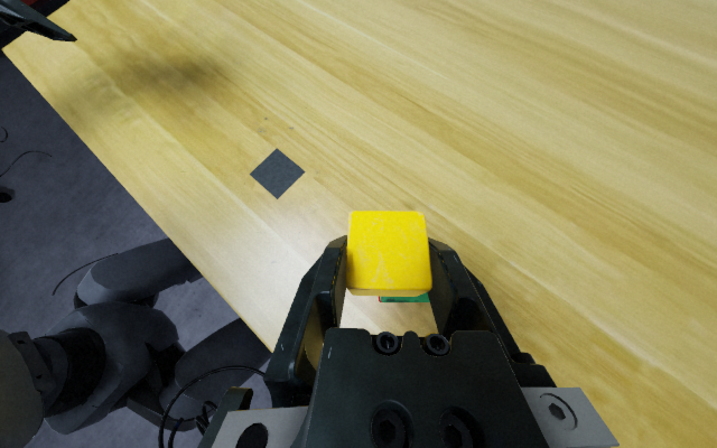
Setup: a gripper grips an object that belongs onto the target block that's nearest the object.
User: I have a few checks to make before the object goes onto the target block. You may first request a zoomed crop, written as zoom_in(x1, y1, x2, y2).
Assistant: zoom_in(300, 150, 490, 340)
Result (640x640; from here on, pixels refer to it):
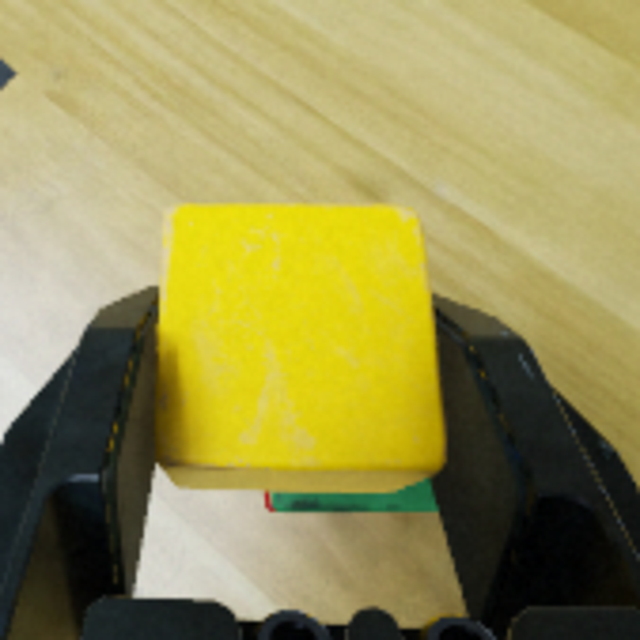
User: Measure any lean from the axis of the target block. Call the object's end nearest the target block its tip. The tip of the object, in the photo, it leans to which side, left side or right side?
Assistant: left
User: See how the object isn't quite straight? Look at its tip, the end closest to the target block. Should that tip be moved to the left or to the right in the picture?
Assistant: Right
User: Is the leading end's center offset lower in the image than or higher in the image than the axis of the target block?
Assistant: Higher
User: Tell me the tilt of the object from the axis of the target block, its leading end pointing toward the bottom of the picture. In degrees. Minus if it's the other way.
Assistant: 8
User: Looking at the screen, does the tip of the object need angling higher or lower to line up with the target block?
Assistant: Higher
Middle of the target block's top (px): [363, 413]
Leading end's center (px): [279, 384]
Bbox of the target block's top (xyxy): [264, 317, 471, 513]
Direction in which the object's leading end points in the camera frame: [0.04, 0.39, 0.92]
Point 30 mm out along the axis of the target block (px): [388, 406]
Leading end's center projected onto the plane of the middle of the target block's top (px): [277, 390]
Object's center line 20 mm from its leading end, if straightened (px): [283, 374]
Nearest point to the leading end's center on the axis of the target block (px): [375, 409]
